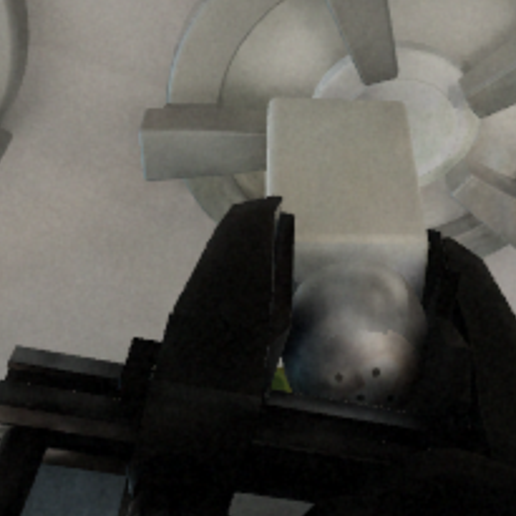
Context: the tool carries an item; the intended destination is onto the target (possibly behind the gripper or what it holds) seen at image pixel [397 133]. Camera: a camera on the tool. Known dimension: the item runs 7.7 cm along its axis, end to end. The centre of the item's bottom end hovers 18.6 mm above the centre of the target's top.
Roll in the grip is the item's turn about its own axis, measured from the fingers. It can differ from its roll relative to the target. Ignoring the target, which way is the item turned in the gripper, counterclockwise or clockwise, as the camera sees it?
It's turned counterclockwise in the gripper.

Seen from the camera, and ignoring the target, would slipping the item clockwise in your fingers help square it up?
Yes

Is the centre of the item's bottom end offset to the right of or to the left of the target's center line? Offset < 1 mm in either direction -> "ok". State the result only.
Left

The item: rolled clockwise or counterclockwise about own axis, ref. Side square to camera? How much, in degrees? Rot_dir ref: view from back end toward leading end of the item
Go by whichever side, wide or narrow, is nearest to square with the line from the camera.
Clockwise, 7 degrees

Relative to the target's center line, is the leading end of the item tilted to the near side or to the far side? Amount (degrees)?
Far side, 9 degrees

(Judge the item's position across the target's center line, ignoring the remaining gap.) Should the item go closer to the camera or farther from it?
Farther

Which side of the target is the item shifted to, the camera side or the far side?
The camera side, 8.8 mm.

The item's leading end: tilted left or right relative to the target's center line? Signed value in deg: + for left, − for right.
0

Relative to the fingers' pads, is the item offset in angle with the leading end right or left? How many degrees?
0 degrees

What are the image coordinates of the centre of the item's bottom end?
(334, 159)

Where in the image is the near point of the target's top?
(390, 80)

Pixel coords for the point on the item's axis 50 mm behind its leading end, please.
(343, 284)

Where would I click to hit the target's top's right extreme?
(460, 123)

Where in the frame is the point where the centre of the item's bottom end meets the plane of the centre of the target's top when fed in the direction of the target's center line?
(331, 118)

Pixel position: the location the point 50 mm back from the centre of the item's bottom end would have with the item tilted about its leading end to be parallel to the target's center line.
(349, 315)
